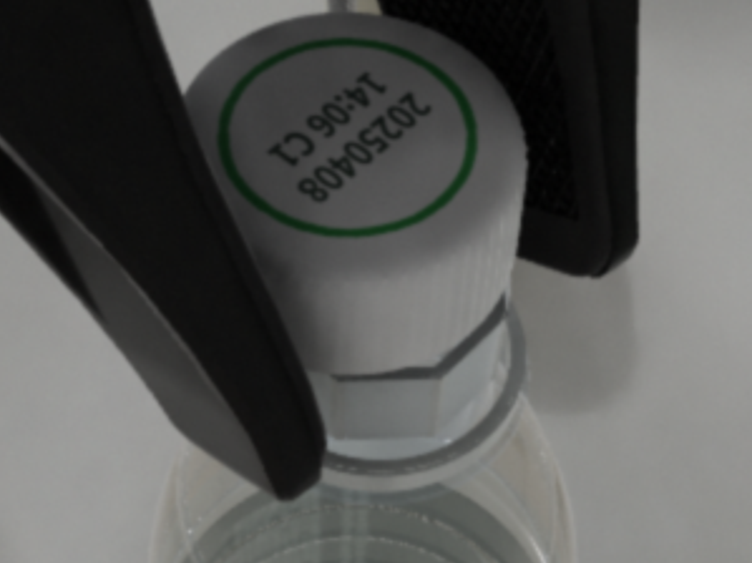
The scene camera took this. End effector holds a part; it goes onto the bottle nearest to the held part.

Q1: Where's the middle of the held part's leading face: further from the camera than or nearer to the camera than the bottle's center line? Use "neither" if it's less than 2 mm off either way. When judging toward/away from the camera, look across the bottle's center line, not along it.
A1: neither

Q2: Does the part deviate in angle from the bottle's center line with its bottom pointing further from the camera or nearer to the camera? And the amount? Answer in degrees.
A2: 0°

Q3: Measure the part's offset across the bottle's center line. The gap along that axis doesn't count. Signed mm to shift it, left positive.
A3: -3.3 mm

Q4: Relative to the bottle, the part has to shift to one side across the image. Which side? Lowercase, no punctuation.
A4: right

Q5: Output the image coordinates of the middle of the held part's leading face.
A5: [349, 238]

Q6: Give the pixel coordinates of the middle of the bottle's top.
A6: [382, 272]

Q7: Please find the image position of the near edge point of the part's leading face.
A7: [342, 378]

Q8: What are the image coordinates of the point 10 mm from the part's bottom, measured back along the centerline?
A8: [348, 167]

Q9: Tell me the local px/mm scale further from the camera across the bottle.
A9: 8.3

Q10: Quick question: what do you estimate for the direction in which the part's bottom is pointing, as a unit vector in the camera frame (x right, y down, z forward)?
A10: [-0.06, 0.47, 0.88]

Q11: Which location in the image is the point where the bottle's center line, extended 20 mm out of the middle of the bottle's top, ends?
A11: [390, 131]

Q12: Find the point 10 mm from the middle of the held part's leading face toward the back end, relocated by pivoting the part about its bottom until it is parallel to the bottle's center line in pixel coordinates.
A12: [350, 167]

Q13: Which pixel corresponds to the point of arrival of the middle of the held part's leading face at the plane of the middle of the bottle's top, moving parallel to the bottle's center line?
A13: [348, 275]
